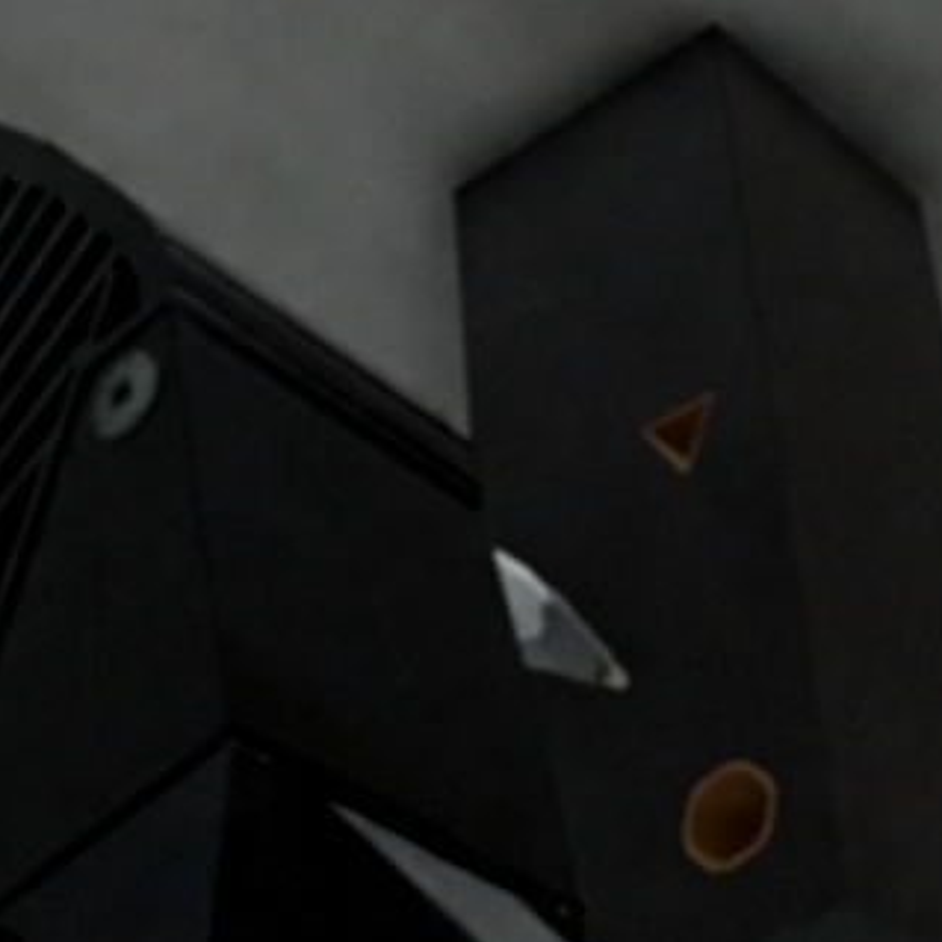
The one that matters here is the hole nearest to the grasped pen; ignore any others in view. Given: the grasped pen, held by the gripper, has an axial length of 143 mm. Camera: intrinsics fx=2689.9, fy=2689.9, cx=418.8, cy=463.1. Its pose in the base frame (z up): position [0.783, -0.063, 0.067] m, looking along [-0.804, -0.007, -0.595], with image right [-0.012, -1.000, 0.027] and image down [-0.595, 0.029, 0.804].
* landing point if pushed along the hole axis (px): (720, 741)
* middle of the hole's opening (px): (728, 815)
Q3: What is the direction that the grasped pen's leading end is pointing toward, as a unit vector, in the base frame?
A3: [-0.75, -0.67, 0.03]
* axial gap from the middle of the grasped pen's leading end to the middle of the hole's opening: 14.2 mm
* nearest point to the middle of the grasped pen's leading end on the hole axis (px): (629, 758)
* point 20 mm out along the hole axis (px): (587, 733)
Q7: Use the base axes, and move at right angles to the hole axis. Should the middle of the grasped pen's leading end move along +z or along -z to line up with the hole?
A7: +z
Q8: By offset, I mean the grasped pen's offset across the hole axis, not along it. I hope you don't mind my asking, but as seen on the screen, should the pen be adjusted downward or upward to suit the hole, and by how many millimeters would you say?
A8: Downward, 5.4 mm
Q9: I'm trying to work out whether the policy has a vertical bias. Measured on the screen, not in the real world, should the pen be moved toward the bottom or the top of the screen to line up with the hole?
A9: Bottom
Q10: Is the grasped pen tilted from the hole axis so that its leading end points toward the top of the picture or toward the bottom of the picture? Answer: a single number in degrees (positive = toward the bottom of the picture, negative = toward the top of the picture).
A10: 1
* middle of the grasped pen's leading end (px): (622, 682)
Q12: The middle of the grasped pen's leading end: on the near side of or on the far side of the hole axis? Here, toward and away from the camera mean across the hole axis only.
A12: far side
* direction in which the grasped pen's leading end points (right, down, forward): [0.68, 0.45, 0.59]
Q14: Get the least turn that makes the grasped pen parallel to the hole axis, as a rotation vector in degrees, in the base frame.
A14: [1, -1, 0]
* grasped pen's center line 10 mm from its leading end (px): (549, 635)
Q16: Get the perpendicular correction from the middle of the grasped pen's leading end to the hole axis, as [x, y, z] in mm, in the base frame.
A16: [0.0, 0.0, 7.7]
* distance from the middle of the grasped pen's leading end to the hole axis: 7.7 mm
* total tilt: 2°
